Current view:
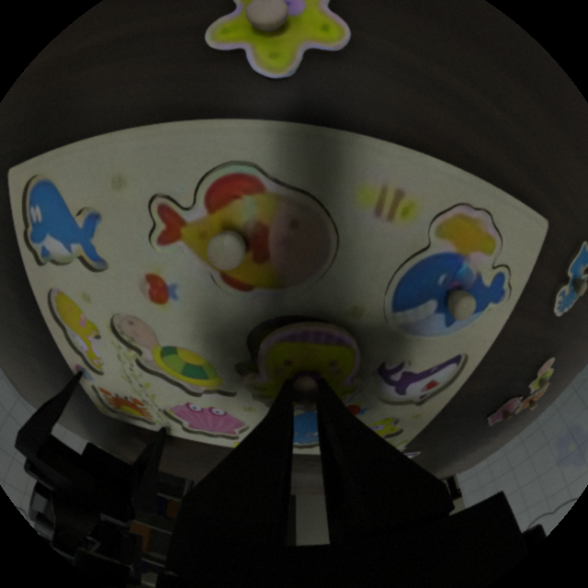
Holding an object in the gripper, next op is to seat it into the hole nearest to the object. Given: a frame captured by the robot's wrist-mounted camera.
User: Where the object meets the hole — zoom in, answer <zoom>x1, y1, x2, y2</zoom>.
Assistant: <zoom>190, 240, 470, 520</zoom>
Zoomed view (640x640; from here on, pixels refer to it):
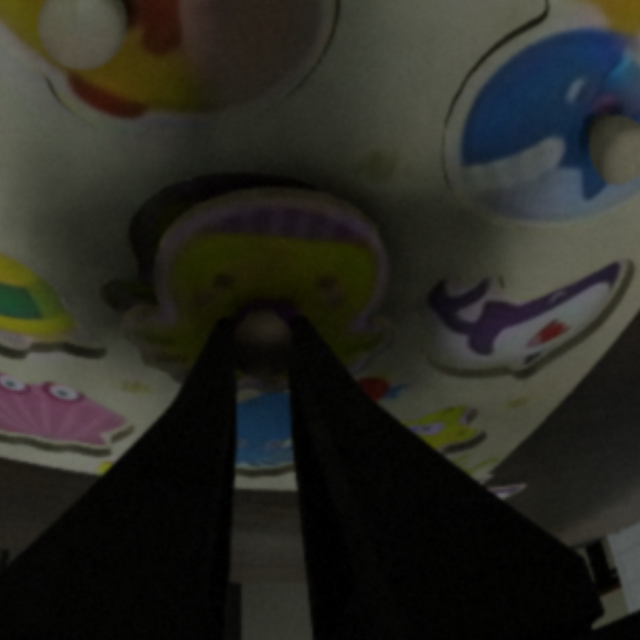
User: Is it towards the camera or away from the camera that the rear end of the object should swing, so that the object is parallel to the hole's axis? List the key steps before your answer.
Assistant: Leading end at (265, 308)
10 mm back along its center line: (267, 343)
If it were straight, that would be at (267, 346)
The difference has a component of 2.9 px towards the camera
At about 2.88 px/mm, that's 2.9 / 2.88 = 1.0 mm
Its rear end leans asin(1.0 / 10) = 6° that way, so its leading end points away from the camera
=> away
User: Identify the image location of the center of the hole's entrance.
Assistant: (239, 286)
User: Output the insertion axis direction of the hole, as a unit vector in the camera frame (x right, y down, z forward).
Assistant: [0.00, -0.52, 0.85]
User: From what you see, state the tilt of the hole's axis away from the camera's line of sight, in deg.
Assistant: 48°
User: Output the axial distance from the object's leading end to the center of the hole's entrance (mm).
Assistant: 6.0 mm
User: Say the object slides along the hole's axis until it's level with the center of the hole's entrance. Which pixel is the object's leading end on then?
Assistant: (264, 287)
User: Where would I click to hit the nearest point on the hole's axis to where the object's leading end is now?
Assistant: (239, 307)
